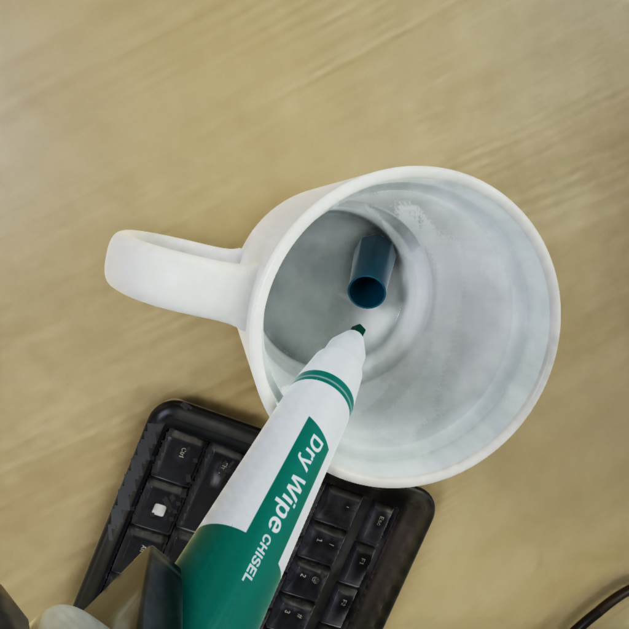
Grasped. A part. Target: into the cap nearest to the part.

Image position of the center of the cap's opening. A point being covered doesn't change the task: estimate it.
(366, 292)
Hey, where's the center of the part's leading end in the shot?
(357, 327)
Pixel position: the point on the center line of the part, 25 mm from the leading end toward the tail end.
(334, 371)
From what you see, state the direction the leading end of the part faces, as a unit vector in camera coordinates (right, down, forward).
[0.34, -0.48, 0.81]
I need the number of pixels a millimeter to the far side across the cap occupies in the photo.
2.3
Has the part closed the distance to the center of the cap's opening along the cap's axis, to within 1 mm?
No
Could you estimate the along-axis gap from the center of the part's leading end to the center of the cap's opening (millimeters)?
29
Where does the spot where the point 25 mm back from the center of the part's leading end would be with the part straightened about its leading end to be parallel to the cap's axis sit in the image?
(347, 375)
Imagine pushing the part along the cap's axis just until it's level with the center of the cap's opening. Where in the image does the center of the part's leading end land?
(367, 285)
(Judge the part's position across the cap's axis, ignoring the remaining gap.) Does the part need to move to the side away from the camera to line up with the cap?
Yes
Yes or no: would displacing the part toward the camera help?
No
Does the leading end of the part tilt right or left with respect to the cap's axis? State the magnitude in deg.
9 deg right
